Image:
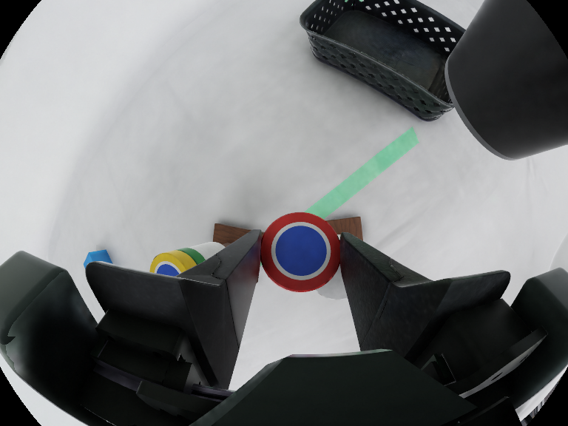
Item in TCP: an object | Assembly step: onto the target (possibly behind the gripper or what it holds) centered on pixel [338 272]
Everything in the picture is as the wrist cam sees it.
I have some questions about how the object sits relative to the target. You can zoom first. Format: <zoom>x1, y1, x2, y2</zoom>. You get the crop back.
<zoom>200, 120, 420, 340</zoom>
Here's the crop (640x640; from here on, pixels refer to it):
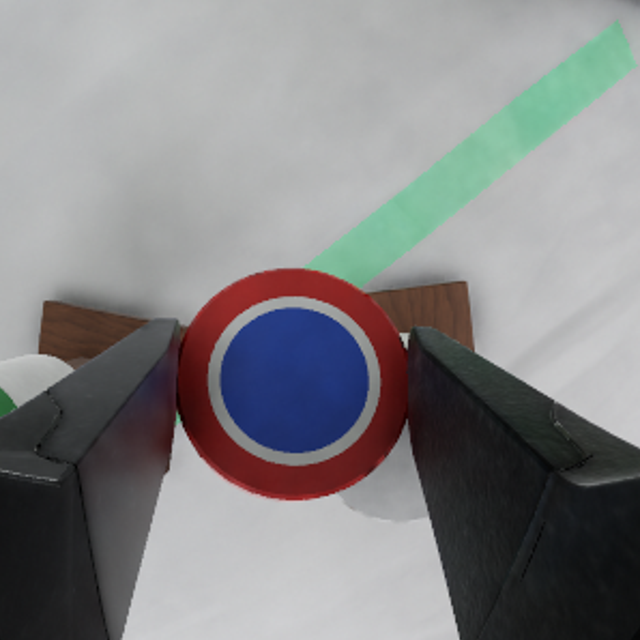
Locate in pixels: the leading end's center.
[288, 393]
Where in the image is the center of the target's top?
[403, 442]
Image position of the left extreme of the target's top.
[312, 440]
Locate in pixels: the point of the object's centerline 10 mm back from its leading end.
[293, 382]
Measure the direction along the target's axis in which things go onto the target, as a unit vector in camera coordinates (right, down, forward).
[0.20, -0.01, 0.98]
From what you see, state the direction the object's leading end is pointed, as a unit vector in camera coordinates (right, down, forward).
[-0.01, 0.38, 0.93]
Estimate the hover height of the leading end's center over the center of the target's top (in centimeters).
2.29
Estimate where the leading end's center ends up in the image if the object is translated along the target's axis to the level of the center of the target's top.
[302, 373]
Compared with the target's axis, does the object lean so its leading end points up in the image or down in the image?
Down
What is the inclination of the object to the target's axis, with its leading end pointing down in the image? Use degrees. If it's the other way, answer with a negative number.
23
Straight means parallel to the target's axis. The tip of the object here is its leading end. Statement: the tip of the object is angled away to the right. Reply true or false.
false
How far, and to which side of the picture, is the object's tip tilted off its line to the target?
11° to the left
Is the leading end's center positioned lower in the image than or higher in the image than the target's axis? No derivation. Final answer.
Higher
